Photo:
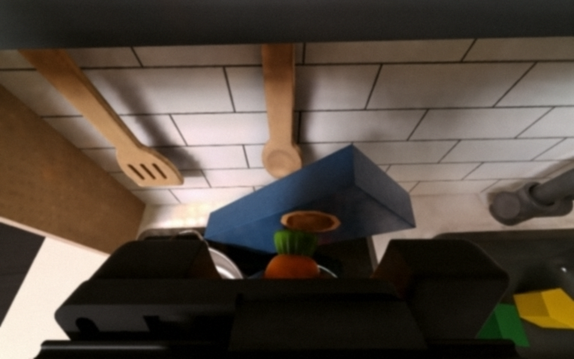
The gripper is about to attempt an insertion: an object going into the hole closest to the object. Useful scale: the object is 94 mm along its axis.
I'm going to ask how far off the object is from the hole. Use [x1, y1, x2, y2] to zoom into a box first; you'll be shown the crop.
[240, 190, 360, 310]
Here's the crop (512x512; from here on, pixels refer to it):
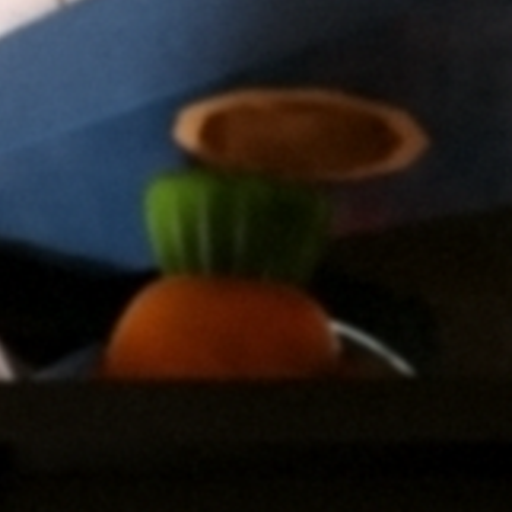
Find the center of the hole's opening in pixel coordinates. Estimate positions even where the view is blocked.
(298, 139)
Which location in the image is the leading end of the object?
(241, 170)
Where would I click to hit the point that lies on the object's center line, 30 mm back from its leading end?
(227, 365)
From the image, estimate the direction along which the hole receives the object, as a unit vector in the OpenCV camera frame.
[0.08, -0.86, 0.51]
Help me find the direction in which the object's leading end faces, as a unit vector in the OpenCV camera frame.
[0.09, -0.90, 0.43]
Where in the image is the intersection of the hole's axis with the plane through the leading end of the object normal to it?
(297, 165)
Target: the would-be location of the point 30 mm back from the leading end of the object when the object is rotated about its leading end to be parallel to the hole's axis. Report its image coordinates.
(229, 363)
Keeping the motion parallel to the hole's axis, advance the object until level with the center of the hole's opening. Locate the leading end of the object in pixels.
(243, 144)
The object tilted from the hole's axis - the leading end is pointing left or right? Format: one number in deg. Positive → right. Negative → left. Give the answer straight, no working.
1
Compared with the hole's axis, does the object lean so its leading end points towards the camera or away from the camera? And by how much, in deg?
towards, 5°
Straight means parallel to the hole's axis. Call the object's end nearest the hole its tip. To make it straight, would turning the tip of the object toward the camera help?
No
